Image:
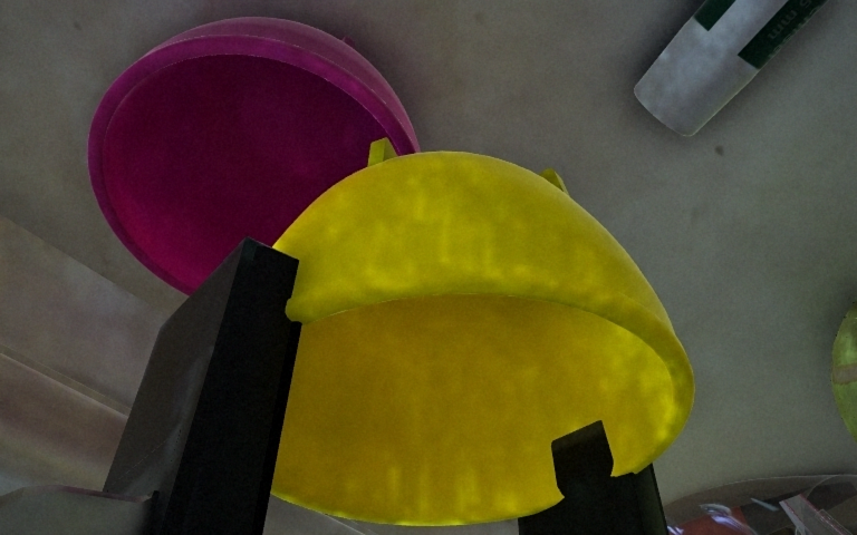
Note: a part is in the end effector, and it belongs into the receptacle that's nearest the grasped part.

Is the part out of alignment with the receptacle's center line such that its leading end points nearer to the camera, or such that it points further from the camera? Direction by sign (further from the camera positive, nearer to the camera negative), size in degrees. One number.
-6
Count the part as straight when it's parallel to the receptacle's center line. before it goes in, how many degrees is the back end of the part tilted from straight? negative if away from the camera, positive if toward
-6°
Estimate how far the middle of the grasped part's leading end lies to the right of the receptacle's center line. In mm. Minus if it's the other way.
30.3
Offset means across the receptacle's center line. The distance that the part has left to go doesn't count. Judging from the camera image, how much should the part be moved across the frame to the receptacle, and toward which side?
30.3 mm toward the left
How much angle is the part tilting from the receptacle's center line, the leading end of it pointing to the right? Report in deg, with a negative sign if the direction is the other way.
-4
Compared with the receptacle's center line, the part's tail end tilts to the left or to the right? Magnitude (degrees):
Right, 4 degrees
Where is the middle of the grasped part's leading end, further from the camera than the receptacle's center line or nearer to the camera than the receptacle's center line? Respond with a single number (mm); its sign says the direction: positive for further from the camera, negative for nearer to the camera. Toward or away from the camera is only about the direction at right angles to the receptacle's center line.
-8.2
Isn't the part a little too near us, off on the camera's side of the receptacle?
Yes
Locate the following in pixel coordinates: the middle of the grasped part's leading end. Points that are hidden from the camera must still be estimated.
[437, 242]
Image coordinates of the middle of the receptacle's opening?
[260, 205]
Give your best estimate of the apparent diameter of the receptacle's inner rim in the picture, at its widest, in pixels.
323 px
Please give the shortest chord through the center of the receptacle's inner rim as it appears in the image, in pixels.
247 px
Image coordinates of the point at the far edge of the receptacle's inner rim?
[252, 311]
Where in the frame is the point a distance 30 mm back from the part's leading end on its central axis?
[447, 406]
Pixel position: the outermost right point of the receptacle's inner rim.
[410, 234]
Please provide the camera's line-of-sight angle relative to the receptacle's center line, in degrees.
37 degrees
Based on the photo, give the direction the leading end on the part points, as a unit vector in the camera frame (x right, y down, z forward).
[-0.03, -0.73, 0.68]
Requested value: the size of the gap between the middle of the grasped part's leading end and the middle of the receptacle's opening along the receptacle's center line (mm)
11.9 mm
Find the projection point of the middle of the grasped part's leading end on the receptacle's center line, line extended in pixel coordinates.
[245, 246]
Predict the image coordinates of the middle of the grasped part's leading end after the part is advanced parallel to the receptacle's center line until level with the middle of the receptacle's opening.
[437, 201]
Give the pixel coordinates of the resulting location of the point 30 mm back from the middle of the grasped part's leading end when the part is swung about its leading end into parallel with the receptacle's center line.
[438, 390]
